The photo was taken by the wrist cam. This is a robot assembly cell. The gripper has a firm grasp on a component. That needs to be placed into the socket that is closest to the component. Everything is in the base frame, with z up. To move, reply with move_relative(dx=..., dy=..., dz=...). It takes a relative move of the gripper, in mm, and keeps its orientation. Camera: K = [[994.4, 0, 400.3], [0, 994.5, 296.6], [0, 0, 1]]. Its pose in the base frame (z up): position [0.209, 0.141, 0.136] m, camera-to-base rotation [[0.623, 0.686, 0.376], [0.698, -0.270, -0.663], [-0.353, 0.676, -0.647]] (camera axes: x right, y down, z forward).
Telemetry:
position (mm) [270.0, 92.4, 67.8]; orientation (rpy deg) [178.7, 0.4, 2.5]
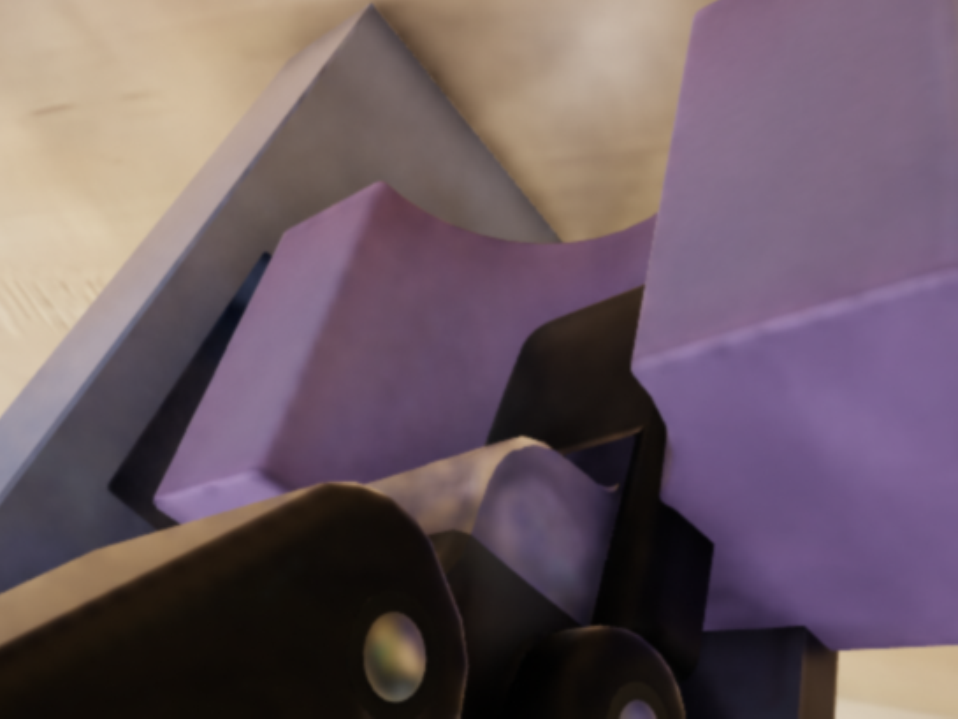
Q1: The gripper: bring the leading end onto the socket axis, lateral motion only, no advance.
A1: move_relative(dx=1.4, dy=0.0, dz=-1.6)
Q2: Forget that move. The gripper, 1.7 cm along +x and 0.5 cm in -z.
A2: move_relative(dx=17.0, dy=0.0, dz=-5.0)
